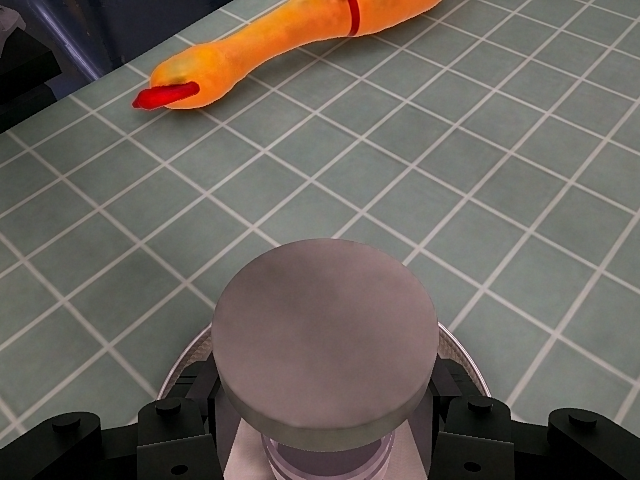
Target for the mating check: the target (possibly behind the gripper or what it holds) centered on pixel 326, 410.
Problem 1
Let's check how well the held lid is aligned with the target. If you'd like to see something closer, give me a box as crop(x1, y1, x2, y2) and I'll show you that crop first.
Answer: crop(170, 130, 520, 480)
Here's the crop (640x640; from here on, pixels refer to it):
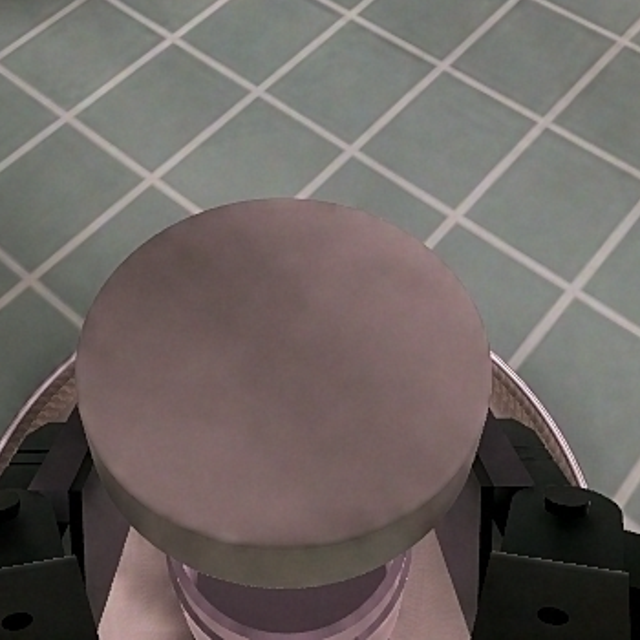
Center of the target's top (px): (287, 513)
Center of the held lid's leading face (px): (283, 394)
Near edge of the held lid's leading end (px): (292, 589)
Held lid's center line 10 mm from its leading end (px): (282, 352)
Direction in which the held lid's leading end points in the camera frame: [0.01, 0.69, 0.73]
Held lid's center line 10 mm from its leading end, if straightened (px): (281, 359)
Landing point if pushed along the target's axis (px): (289, 537)
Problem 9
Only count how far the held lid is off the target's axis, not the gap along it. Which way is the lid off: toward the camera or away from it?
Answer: Toward the camera, 4.4 mm.
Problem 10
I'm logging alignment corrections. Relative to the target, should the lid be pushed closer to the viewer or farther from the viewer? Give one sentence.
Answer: It should be pushed farther from the viewer.
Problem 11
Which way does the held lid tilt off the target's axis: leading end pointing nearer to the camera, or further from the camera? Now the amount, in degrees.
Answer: Nearer, 6°
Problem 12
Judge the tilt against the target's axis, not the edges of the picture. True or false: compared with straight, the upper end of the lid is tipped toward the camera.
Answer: False
